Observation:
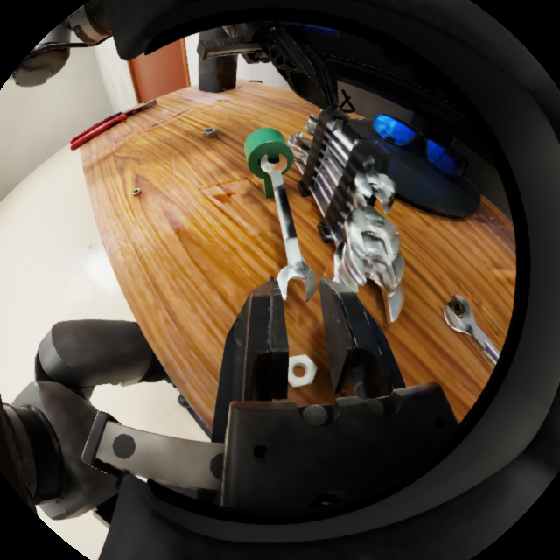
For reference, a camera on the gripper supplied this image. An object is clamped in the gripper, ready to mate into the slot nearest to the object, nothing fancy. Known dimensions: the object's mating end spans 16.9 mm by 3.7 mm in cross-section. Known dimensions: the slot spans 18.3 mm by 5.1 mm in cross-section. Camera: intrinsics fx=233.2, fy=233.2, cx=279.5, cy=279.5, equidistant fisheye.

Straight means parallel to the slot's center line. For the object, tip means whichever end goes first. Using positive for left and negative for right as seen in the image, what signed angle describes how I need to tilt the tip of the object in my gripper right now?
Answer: 6°
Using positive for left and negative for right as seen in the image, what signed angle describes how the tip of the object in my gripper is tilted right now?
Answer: -6°
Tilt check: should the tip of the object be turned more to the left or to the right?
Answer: left
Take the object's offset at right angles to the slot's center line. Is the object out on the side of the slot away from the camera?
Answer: No
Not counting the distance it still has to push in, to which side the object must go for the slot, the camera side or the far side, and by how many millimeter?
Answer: To the far side, 4.8 mm.
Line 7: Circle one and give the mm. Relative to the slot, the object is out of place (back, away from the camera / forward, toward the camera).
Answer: Forward, toward the camera, 4.8 mm
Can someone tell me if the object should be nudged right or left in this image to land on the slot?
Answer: It should be nudged left.
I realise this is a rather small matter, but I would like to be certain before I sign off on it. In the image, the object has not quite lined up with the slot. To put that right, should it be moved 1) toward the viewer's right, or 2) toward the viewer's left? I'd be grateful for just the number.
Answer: 2
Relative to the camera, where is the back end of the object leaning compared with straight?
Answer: Away from the camera
